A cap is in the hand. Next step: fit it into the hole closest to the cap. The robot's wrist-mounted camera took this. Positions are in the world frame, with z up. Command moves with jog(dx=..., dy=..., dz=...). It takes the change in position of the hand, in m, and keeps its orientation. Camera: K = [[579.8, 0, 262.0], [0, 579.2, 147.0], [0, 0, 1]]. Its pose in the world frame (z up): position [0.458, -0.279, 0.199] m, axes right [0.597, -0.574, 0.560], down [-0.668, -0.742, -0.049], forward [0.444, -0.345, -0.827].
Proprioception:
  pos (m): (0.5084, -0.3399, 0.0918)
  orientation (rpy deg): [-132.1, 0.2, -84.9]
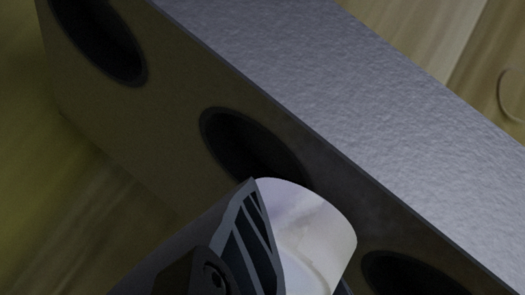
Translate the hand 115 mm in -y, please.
jog(dx=0.0000, dy=-0.1150, dz=0.0000)
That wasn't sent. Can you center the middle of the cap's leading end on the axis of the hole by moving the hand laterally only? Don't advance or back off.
jog(dx=0.0000, dy=0.0117, dz=-0.0130)
